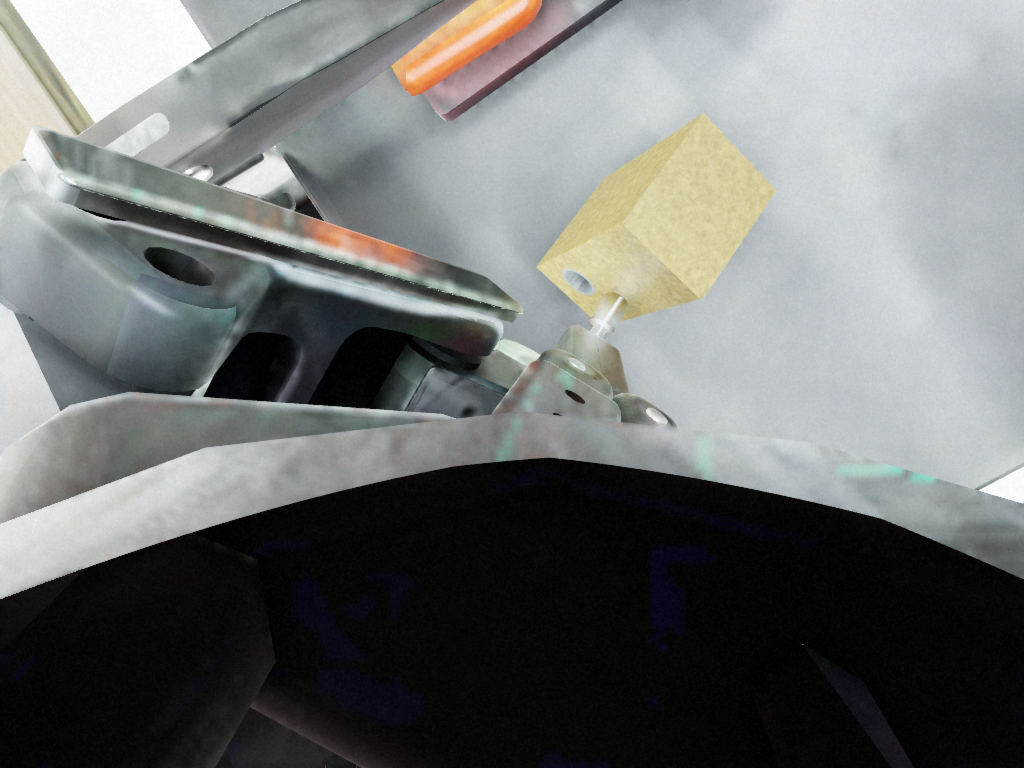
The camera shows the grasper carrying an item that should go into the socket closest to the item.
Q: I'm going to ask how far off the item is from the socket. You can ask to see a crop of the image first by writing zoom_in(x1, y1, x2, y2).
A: zoom_in(520, 210, 690, 380)
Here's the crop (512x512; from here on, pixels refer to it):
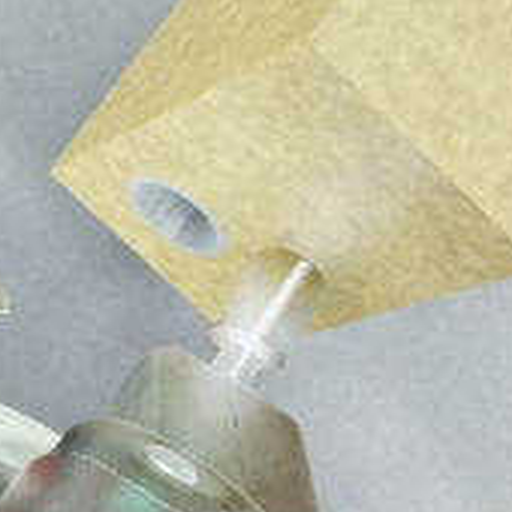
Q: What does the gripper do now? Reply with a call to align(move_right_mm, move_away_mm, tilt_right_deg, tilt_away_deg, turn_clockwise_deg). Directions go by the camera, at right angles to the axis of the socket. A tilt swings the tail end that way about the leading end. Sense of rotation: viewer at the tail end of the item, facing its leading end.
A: align(-9.1, 6.1, -4, -1, 0)
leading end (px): x=294, y=269
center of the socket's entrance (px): x=175, y=216
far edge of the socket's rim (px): x=164, y=234
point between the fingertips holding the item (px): x=163, y=490
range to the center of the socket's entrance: 17.4 cm
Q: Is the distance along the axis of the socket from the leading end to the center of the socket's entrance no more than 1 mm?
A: yes
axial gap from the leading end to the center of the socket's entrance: 0.8 mm
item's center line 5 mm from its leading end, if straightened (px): x=256, y=322
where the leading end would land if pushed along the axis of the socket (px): x=300, y=261
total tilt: 4 degrees
